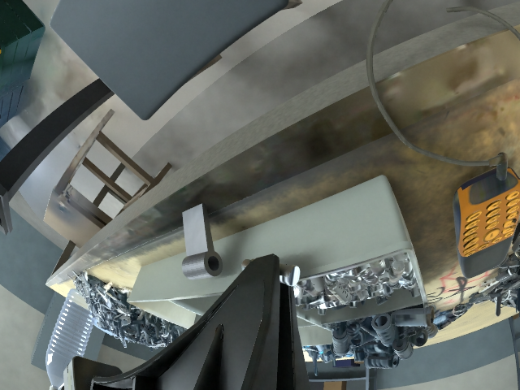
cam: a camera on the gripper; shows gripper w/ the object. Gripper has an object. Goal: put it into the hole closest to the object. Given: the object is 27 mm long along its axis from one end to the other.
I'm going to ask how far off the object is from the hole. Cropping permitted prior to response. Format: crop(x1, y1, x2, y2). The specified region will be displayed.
crop(170, 200, 310, 340)
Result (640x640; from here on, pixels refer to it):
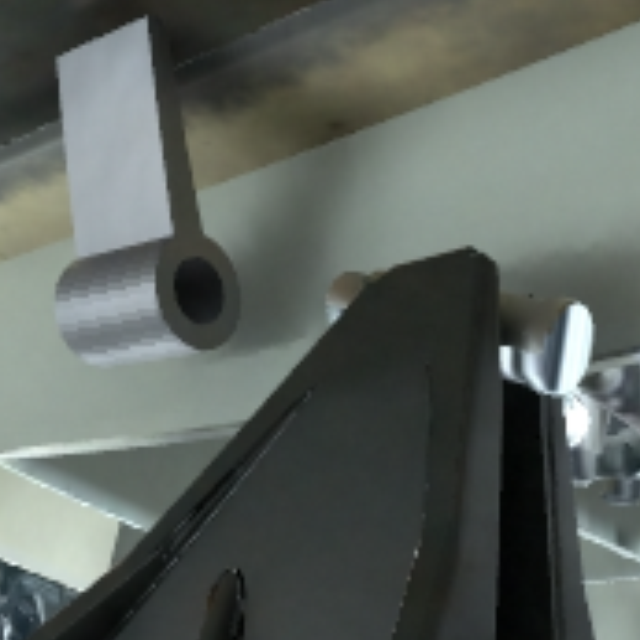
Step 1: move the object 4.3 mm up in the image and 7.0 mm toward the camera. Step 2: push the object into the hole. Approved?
No. That move goes the wrong way. Tilt the object's rear end 18.3° up in the image and 6.7° away from the camera, pivoting on its leading end. Shift the object 4.3 mm up in the image and 7.0 mm away from the camera. Then slide it straight in.
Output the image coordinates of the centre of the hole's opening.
(199, 290)
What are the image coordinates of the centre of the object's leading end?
(343, 300)
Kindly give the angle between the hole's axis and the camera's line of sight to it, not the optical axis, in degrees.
45.8°
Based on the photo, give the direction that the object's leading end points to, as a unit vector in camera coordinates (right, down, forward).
[-0.78, 0.02, 0.63]
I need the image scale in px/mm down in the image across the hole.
8.1
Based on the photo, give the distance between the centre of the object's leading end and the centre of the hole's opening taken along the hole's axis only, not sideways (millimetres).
26.8 mm
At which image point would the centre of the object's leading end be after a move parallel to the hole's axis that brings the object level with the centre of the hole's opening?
(166, 333)
